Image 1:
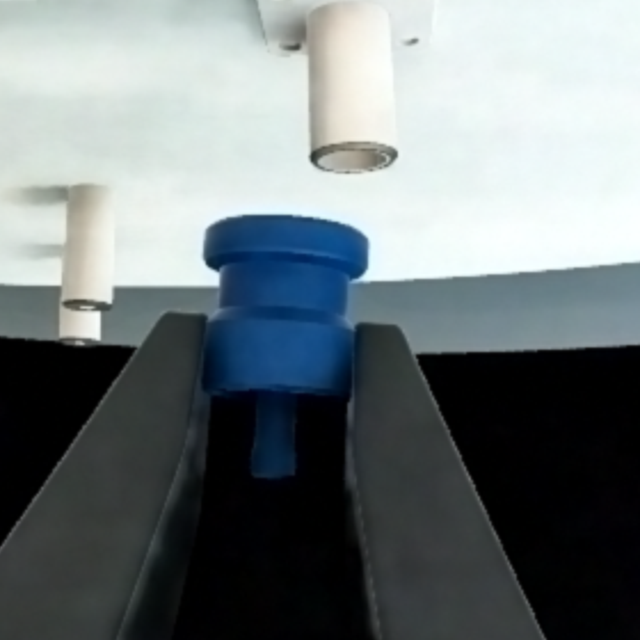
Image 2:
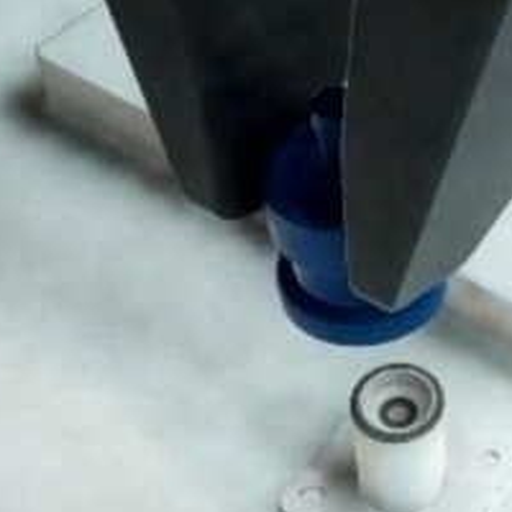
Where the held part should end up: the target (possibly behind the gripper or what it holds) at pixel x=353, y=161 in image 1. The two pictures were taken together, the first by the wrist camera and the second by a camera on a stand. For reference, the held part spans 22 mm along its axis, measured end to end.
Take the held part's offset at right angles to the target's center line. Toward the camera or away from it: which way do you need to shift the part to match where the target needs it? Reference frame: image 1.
Away

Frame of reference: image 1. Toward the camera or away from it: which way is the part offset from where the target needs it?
Toward

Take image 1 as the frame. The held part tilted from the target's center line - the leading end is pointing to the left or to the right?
right

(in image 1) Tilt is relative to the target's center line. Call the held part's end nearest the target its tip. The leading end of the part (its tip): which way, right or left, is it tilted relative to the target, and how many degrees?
Right, 4°
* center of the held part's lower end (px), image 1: (287, 233)
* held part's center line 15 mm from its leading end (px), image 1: (276, 399)
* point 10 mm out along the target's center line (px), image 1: (358, 263)
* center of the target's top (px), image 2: (397, 399)
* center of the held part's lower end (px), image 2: (366, 285)
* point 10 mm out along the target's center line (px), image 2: (394, 337)
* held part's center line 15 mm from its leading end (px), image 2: (346, 165)
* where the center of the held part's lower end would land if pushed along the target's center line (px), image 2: (370, 336)
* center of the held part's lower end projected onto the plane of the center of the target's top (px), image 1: (285, 149)
